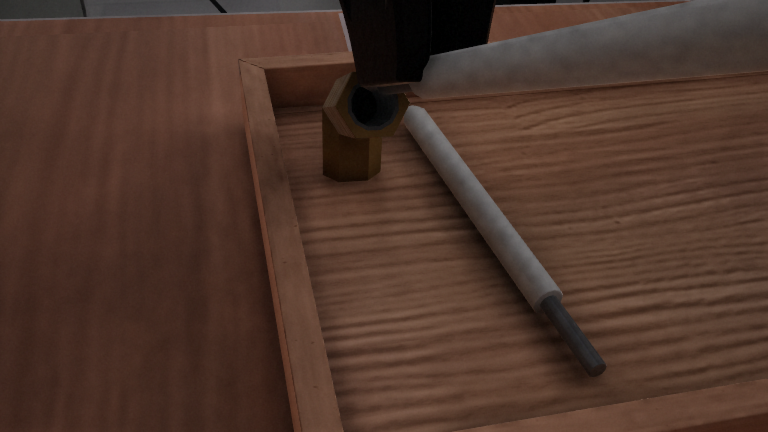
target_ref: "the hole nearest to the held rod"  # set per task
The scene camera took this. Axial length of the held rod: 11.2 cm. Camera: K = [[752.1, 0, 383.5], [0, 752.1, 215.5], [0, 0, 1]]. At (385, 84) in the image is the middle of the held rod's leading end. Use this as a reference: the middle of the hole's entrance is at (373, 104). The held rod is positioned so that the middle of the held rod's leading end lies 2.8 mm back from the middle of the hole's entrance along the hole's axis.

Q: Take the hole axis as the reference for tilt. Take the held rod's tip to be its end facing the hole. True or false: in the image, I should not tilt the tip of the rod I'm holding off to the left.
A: True
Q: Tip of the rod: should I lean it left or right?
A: Right.
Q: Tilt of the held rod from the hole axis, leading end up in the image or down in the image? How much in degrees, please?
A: 1° down
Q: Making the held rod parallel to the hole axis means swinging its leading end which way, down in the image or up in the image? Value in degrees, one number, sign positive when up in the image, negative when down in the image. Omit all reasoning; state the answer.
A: 1
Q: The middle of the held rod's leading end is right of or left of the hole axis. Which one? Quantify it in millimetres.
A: 2 mm right
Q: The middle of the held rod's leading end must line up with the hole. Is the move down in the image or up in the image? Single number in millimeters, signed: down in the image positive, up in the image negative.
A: 4
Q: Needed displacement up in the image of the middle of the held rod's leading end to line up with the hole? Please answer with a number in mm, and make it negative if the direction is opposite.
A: -4
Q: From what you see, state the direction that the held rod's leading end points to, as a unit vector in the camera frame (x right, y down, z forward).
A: [-0.36, -0.11, 0.93]
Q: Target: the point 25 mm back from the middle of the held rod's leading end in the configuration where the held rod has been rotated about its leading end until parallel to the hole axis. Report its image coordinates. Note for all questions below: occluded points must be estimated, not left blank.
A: (406, 79)
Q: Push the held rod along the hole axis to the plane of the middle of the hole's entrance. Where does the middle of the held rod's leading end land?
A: (384, 84)
